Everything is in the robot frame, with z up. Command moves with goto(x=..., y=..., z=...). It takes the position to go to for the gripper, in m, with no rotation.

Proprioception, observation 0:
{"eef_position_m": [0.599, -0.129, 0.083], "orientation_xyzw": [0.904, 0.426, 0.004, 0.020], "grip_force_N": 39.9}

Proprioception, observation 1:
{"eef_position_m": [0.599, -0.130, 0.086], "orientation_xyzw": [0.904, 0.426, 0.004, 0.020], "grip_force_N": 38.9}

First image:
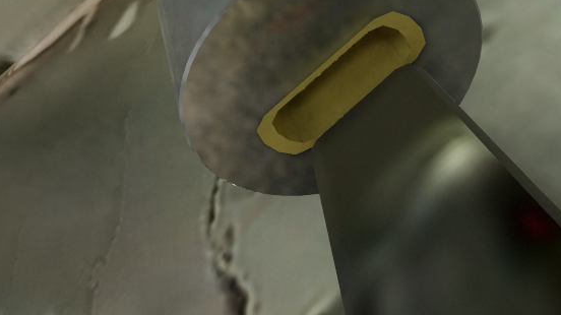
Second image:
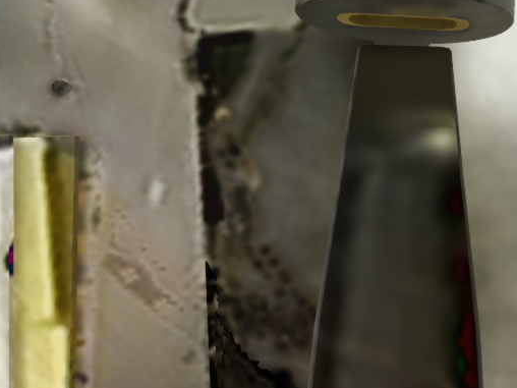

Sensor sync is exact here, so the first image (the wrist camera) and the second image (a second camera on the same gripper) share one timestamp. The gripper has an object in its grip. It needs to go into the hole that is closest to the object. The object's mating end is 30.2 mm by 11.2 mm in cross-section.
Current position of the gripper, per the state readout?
[0.599, -0.130, 0.086]
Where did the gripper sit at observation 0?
[0.599, -0.129, 0.083]
